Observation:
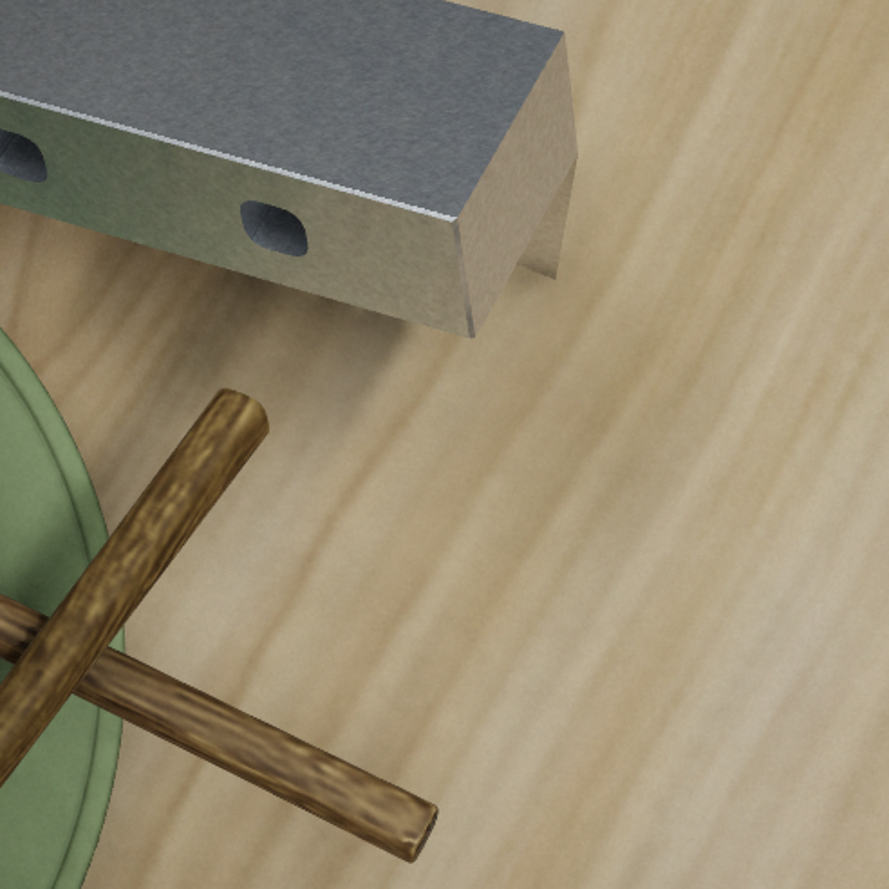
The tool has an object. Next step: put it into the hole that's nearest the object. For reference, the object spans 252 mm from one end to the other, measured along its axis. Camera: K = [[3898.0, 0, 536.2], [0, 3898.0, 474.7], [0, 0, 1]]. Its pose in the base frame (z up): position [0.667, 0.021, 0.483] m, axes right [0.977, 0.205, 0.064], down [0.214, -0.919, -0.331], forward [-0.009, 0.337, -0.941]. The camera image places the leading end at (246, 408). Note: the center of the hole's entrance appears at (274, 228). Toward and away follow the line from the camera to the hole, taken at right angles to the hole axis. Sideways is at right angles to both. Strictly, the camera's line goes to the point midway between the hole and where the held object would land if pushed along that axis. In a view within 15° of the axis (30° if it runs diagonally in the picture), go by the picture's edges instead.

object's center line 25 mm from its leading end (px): (136, 554)
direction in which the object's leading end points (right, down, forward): [0.50, -0.72, 0.49]
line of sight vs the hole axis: 57°
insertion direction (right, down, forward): [0.40, -0.75, 0.53]
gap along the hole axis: 2.59 cm
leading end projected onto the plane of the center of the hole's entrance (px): (335, 258)
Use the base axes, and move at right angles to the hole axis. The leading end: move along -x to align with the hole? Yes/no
yes
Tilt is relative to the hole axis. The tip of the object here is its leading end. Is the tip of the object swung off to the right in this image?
Yes.
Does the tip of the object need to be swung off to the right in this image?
No.
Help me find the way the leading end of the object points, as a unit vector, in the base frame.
[0.33, 0.93, -0.19]
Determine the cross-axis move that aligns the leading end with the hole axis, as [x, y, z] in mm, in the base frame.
[-8.5, 2.1, 0.3]
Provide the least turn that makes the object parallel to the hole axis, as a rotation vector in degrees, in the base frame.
[-2, 2, 6]
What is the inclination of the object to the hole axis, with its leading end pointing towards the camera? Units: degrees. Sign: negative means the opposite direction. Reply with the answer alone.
+3
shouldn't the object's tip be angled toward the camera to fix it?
no
